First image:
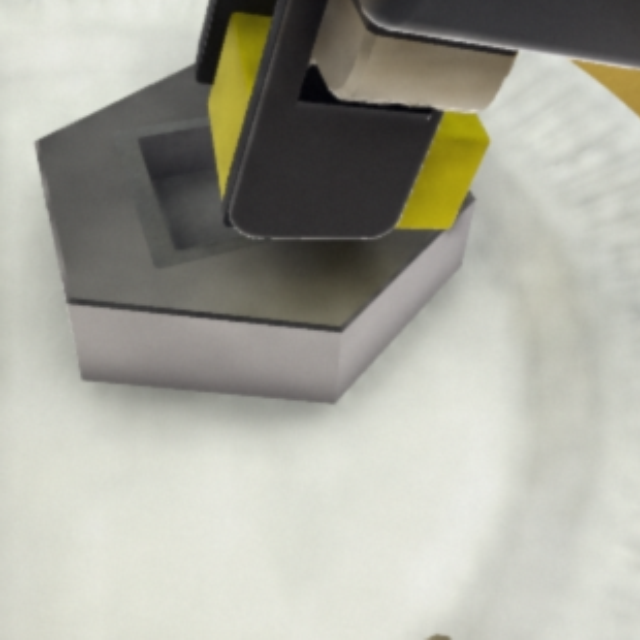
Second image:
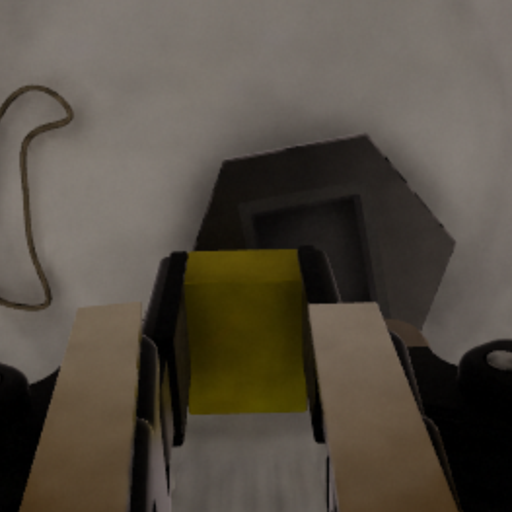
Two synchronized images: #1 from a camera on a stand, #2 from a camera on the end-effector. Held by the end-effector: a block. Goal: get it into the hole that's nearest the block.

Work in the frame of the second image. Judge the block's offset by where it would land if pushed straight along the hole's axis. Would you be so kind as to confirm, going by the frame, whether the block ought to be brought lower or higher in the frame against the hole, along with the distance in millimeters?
Higher, 7.2 mm
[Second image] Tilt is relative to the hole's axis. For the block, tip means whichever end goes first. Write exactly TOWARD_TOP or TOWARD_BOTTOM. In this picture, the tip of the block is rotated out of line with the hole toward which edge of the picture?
TOWARD_TOP
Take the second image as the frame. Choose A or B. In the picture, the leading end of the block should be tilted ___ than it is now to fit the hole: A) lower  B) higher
A
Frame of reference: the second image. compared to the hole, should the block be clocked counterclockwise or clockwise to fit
counterclockwise
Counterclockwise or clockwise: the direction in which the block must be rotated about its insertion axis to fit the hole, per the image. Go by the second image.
counterclockwise
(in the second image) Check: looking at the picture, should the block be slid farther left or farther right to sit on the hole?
Farther right
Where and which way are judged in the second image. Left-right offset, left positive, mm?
18.7 mm
